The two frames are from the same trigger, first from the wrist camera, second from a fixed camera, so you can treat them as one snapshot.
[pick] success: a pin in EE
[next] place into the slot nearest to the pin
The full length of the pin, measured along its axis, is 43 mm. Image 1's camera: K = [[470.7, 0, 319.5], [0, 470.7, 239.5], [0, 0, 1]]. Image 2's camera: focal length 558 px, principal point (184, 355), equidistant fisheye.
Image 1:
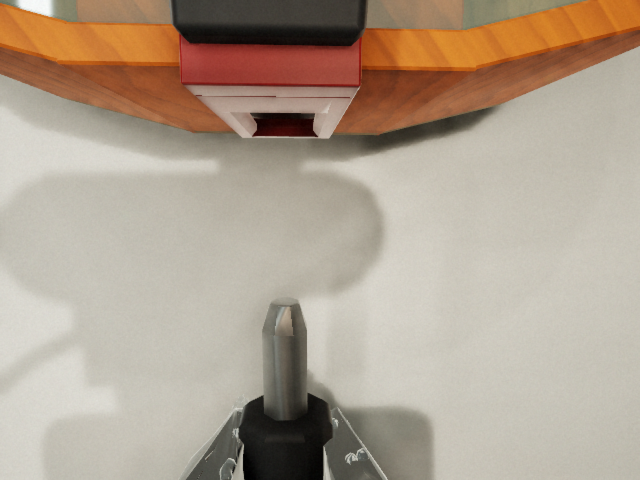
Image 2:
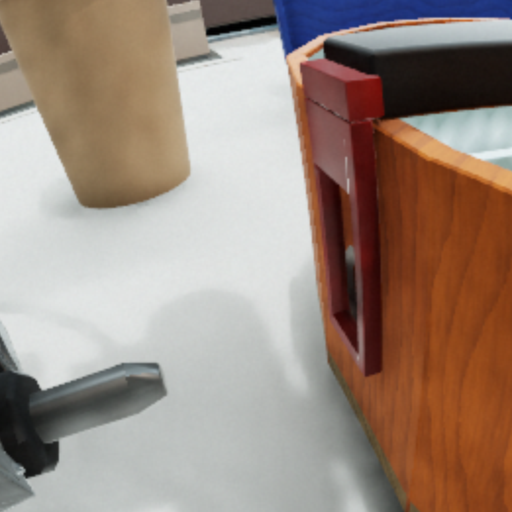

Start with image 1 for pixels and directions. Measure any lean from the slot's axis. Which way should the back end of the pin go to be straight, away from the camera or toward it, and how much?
Toward the camera, 3.9 degrees.
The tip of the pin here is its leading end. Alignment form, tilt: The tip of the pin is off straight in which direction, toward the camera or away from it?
The tip is off straight by 3.9° toward the camera.
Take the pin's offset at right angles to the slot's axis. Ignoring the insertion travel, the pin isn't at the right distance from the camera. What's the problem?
It's too far from the camera.
